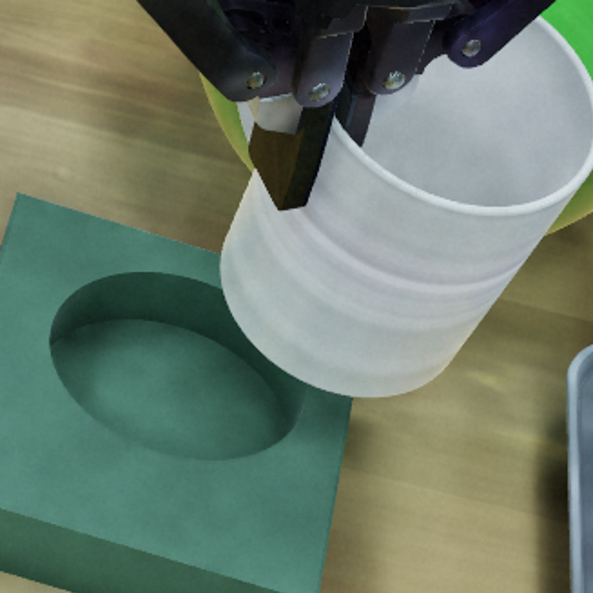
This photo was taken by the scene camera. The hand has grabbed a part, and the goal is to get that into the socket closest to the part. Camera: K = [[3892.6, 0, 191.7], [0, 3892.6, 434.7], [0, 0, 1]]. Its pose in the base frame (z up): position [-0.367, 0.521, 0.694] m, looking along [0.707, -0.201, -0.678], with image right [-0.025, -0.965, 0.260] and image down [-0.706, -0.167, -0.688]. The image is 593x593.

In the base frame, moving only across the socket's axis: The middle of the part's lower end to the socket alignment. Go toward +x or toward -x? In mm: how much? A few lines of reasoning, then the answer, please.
Move to the right ≈ -32.0 mm, along [-0.28, -0.96, 0.00]
Move further from the camera ≈ -5.9 mm, along [0.96, -0.28, 0.00]
x: -32.0 × -0.28 + -5.9 × 0.96 = 3.3 mm
Answer: 3.3 mm +x

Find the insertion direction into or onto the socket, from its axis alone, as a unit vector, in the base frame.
[0.00, 0.00, -1.00]

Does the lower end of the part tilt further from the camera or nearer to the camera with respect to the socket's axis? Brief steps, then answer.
Lower end at [340, 295]
50 mm back along its center line: [408, 173]
If it were straight, that would be at [399, 147]
The difference has a component of 19.1 px nearer to the camera
At about 2.55 px/mm, that's 19.1 / 2.55 = 7.5 mm
Its top leans asin(7.5 / 50) = 9° that way, so its lower end points further from the camera
Answer: further

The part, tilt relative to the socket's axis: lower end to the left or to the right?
left

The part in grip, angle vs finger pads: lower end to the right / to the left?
left

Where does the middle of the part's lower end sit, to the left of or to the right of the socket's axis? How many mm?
32.0 mm right

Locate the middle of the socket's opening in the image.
[178, 364]

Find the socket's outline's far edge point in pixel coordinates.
[211, 284]

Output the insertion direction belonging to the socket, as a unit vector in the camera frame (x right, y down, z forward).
[-0.26, 0.69, 0.68]

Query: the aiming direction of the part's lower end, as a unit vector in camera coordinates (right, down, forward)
[-0.30, 0.55, 0.78]

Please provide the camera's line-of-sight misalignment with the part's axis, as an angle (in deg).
42

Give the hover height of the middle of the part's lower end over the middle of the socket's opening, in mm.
35.9

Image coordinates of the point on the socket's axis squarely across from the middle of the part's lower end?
[215, 263]

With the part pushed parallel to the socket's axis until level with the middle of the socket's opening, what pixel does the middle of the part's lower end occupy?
[300, 394]
